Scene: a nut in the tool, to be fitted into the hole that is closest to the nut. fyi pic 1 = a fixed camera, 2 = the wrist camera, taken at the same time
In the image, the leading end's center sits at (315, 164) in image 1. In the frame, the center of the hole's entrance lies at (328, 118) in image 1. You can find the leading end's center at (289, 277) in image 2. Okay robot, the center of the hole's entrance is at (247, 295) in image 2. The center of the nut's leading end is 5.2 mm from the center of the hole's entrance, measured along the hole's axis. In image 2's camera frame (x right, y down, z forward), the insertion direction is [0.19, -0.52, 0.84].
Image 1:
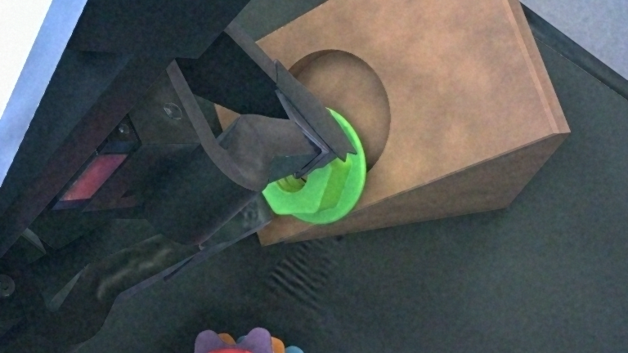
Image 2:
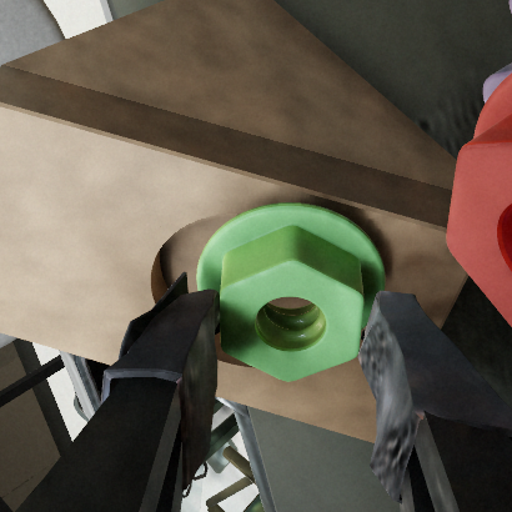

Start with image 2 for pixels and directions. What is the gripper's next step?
Tilt the nut's back end 5.7° left and 2.6° to the far side, pivoting on its leading end. Move the nut 7 mm left and 11 mm to the far side. Then push it straight in.
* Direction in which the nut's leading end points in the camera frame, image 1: [0.57, -0.16, 0.81]
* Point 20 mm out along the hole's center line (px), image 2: (232, 369)
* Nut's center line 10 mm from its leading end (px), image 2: (290, 313)
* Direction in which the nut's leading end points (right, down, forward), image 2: [0.08, -0.49, 0.87]
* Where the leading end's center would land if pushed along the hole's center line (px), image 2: (292, 260)
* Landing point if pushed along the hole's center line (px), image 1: (324, 163)
